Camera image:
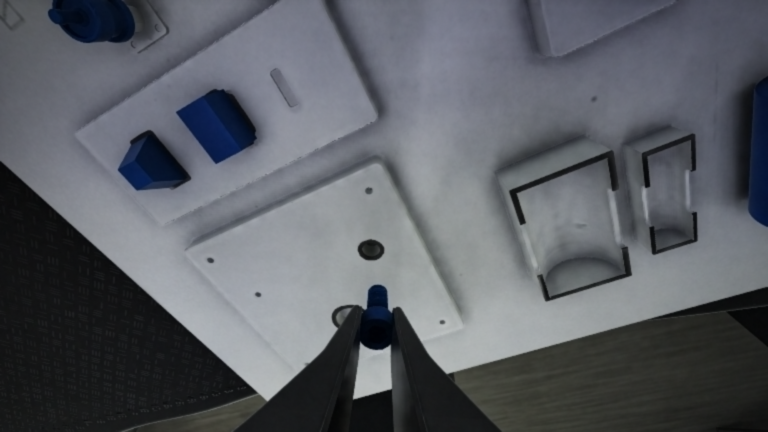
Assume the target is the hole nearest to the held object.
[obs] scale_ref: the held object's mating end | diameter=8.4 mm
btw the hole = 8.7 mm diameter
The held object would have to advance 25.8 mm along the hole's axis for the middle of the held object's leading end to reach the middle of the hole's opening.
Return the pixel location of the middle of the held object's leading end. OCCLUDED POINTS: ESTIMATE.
(377, 292)
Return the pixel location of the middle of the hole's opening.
(371, 250)
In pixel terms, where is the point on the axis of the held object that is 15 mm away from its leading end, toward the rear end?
(376, 313)
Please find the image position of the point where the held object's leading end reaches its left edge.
(367, 291)
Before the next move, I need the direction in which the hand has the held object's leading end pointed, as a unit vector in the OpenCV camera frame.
[0.00, -0.29, 0.96]
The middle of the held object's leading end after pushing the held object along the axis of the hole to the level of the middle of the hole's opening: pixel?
(379, 256)
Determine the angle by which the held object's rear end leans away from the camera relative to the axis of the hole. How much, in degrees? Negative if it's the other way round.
-13
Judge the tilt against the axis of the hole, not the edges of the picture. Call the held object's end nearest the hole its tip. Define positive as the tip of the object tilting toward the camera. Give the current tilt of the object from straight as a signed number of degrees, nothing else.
-13
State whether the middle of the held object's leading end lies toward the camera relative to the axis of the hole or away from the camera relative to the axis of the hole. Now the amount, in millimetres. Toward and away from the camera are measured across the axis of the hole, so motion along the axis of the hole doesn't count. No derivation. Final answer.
Away, 3.1 mm
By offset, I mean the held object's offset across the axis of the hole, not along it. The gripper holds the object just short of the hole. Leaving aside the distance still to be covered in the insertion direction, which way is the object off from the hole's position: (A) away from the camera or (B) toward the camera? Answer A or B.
A
